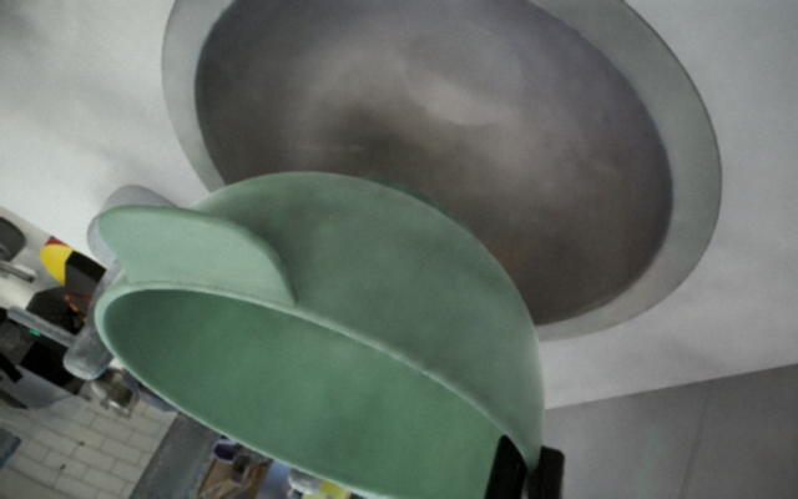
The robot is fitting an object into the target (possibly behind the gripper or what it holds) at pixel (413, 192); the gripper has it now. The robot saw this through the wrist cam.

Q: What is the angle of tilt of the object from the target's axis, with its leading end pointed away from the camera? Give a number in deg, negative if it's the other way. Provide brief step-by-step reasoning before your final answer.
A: Leading end at (379, 252)
50 mm back along its center line: (318, 399)
If it were straight, that would be at (315, 397)
The difference has a component of 1.1 px further from the camera
At about 1.26 px/mm, that's 1.1 / 1.26 = 0.9 mm
Its rear end leans asin(0.9 / 50) = 1° that way, so its leading end points nearer to the camera
Answer: -1
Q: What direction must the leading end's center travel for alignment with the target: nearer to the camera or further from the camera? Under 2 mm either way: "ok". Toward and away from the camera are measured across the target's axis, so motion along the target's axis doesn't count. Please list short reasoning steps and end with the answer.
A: Leading end at (379, 252), target at (413, 192)
Gap along the axis ≈ 14.0 mm
Pushed straight in, it lands at (394, 219)
Its miss has a component of 32.3 px further from the camera
Scale that way ≈ 1.97 px/mm
Offset = 32.3 / 1.97 = 16.4 mm
Answer: Nearer
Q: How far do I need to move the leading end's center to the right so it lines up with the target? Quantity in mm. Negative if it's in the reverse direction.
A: 2.1
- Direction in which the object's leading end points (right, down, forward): [0.31, -0.78, 0.55]
